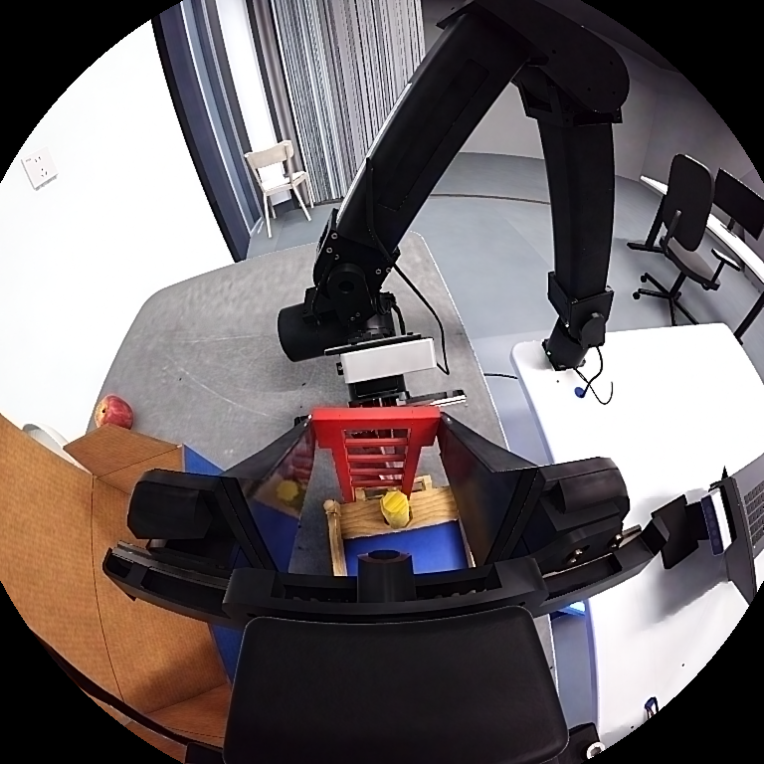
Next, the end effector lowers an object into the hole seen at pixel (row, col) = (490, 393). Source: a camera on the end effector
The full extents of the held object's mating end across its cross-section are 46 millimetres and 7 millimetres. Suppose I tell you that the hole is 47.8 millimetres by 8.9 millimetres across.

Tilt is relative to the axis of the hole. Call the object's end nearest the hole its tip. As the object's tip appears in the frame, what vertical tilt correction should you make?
Tip tilted up
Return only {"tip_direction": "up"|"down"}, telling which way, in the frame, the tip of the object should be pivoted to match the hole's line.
{"tip_direction": "up"}
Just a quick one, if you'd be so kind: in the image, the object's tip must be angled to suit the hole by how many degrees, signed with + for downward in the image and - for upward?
-10°
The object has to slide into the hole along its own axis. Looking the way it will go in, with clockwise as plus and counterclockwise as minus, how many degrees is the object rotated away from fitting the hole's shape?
+6°
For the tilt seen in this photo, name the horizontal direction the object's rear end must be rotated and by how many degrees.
Left, 6°
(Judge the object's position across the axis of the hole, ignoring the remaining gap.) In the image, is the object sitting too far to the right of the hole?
No
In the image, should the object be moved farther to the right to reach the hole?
Yes
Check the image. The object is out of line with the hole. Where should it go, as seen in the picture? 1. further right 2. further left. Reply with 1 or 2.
1
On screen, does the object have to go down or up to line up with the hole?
Up
